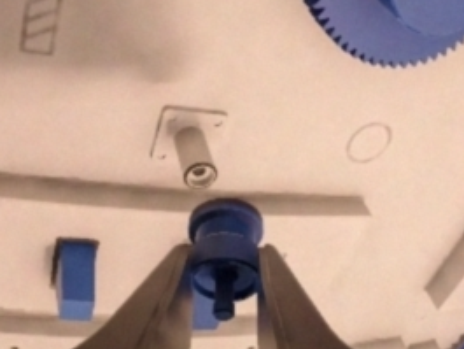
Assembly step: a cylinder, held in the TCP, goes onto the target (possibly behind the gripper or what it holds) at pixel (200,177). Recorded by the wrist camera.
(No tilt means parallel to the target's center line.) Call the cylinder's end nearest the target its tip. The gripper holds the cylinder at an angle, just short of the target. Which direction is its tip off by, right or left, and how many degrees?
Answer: Right, 14.2 degrees

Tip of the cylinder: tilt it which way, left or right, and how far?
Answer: 14.2° to the left

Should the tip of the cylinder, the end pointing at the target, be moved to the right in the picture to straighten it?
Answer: No

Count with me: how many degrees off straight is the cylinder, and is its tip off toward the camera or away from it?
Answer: 4.1 degrees, away from the camera.

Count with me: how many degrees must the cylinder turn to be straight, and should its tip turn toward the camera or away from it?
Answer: 4.1 degrees, toward the camera.

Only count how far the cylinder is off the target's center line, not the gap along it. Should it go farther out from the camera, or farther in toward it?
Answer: Farther out from the camera, 9.5 mm.

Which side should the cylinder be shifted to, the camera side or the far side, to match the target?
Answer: The far side, 9.5 mm.

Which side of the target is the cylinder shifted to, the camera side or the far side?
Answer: The camera side, 9.5 mm.
